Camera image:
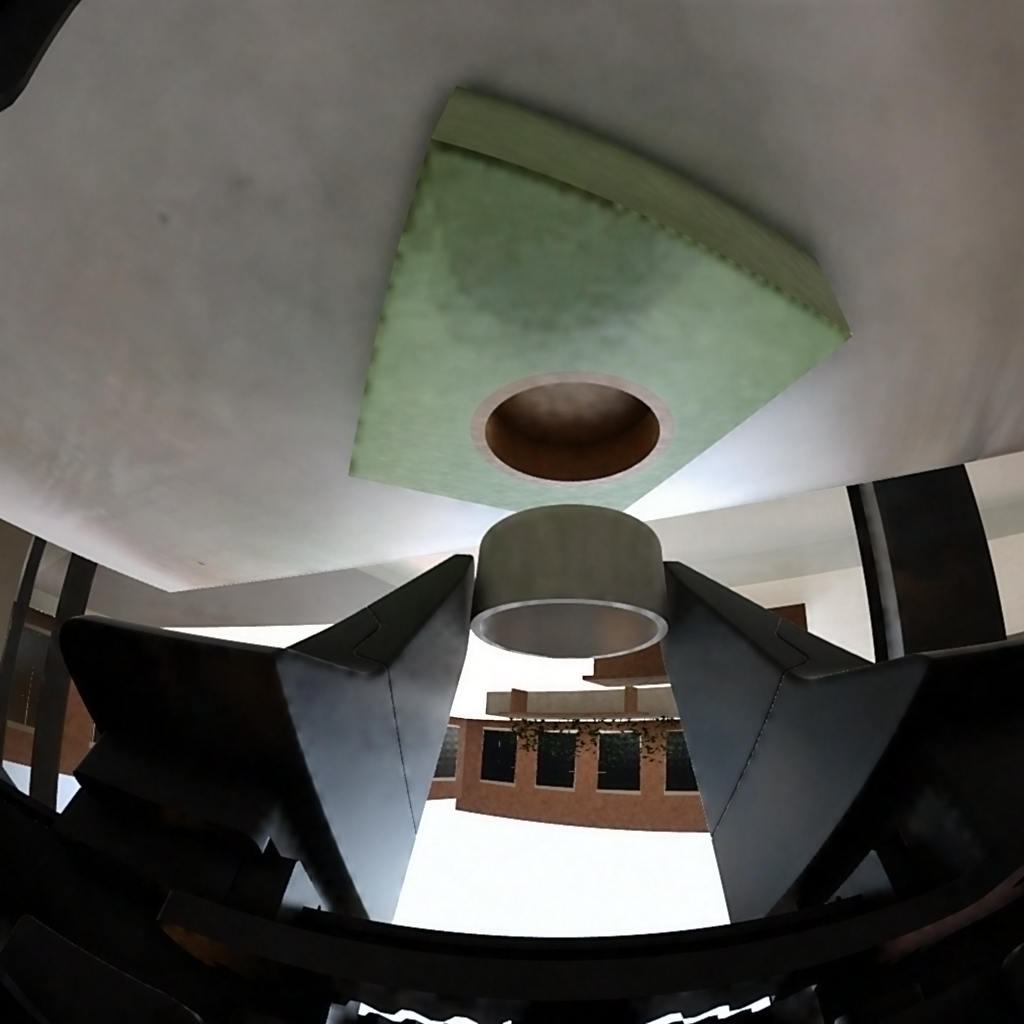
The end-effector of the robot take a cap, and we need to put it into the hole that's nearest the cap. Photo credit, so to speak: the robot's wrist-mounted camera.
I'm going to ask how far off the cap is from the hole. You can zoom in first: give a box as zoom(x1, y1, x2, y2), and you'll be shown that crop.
zoom(360, 280, 760, 680)
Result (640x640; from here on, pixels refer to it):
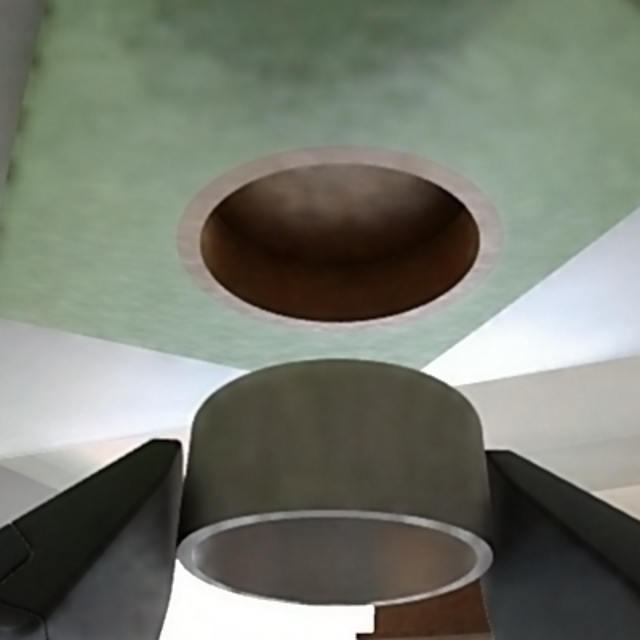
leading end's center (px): [337, 425]
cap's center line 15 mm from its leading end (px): [335, 534]
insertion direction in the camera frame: [0.06, -0.90, 0.42]
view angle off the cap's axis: 63.3°
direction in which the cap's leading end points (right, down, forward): [0.07, -0.86, 0.50]
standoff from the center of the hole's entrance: 27 mm
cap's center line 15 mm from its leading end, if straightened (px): [335, 537]

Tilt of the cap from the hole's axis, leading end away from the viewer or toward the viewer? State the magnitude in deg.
away, 5.2°

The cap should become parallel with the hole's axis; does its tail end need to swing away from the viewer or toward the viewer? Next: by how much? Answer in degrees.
away, 5.2°

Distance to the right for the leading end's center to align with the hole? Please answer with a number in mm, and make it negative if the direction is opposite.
0
